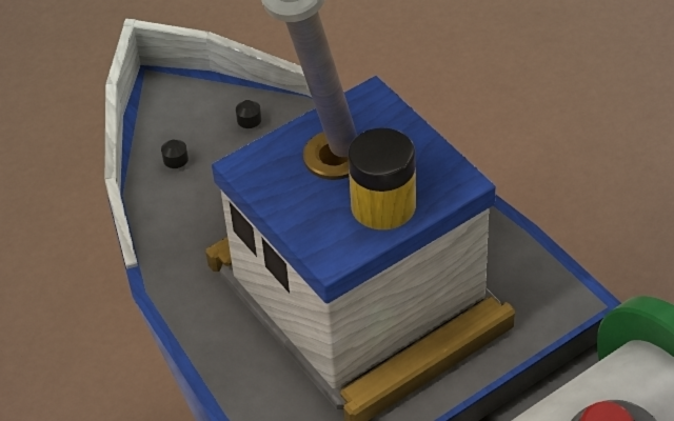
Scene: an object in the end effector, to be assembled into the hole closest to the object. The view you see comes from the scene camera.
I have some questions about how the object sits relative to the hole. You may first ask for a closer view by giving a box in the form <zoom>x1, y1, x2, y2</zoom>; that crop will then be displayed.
<zoom>270, 50, 420, 200</zoom>
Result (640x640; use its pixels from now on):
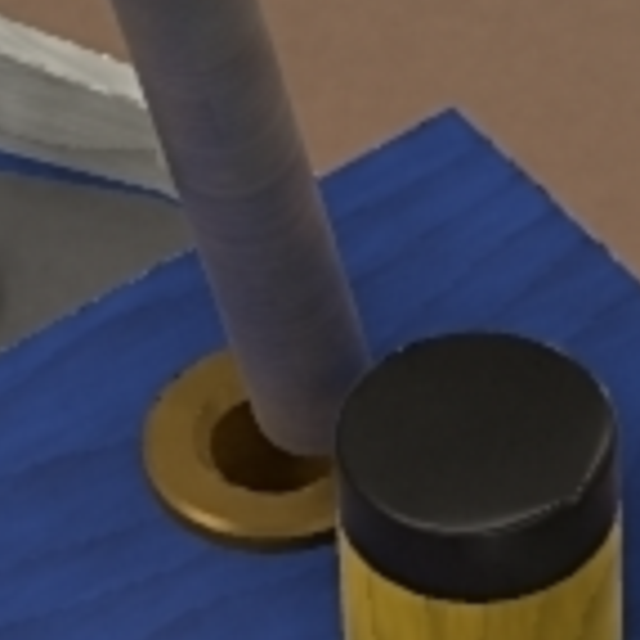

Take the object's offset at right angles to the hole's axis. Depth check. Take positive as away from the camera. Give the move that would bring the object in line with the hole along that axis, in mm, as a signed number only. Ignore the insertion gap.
+2

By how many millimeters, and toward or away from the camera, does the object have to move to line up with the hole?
2 mm away from the camera.

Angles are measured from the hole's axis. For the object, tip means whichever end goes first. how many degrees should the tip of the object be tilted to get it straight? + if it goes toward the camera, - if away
+14°

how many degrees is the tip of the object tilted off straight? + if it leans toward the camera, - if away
-14°

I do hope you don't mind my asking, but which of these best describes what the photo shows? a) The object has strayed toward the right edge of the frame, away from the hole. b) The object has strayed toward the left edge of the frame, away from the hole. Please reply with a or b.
a

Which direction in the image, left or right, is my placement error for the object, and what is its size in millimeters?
Right, 3 mm

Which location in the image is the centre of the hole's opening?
(275, 432)

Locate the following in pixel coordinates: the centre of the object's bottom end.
(321, 413)

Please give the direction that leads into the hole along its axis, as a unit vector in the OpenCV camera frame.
[0.04, 0.65, 0.76]

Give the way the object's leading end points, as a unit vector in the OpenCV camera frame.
[0.16, 0.44, 0.88]

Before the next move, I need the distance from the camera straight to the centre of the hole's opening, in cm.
42.5 cm

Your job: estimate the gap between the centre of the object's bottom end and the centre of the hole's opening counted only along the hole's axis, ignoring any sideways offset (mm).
3 mm

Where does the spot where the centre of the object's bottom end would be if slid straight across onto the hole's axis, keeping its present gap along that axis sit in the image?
(273, 394)

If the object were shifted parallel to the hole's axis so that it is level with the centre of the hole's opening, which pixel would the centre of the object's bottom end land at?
(324, 450)
